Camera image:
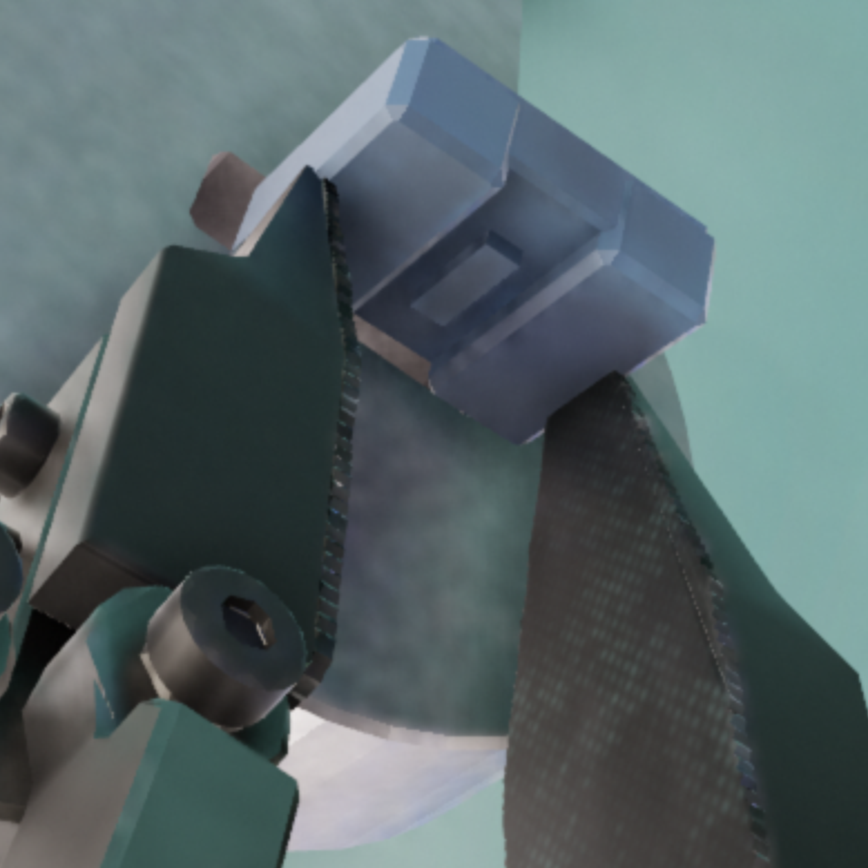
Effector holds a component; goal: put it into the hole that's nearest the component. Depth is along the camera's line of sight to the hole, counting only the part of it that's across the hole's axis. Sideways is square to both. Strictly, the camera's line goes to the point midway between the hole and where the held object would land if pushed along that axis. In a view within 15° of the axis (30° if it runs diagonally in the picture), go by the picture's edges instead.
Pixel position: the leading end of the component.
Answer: (387, 319)

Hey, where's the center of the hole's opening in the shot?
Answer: (348, 283)

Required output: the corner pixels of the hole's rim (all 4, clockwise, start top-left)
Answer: (218, 142), (494, 341), (478, 424), (186, 219)

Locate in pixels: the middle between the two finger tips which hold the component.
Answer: (443, 287)

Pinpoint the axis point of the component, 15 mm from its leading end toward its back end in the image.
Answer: (496, 231)

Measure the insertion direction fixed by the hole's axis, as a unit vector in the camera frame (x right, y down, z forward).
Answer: [-0.62, 0.55, 0.56]

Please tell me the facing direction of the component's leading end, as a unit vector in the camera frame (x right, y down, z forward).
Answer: [-0.57, 0.48, 0.67]

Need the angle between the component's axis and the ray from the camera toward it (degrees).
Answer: 45

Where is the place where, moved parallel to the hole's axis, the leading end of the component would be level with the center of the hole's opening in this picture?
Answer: (365, 339)

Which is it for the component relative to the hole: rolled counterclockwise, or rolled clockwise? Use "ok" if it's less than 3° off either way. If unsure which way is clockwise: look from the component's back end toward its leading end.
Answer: ok

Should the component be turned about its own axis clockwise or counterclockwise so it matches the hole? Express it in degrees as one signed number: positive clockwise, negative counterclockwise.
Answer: 2

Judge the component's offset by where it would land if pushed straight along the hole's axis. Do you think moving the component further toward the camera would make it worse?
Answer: Yes

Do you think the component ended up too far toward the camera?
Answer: Yes

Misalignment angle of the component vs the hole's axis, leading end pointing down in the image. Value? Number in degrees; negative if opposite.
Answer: -1

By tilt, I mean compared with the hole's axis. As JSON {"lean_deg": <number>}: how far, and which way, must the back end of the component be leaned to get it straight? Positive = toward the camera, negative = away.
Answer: {"lean_deg": -8}

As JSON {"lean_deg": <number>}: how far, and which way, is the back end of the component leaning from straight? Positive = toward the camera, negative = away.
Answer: {"lean_deg": 8}
